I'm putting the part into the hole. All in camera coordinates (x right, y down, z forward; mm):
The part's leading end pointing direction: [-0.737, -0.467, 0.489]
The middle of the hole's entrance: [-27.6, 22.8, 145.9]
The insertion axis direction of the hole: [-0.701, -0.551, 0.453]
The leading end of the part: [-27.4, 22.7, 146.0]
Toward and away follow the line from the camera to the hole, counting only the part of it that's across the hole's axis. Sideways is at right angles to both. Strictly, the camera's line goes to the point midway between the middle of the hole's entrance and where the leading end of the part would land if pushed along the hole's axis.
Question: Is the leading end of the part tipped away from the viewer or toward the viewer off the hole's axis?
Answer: away
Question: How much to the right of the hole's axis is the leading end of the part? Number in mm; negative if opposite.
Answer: 0.2
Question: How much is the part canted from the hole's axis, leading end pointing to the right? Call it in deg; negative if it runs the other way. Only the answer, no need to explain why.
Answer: -4
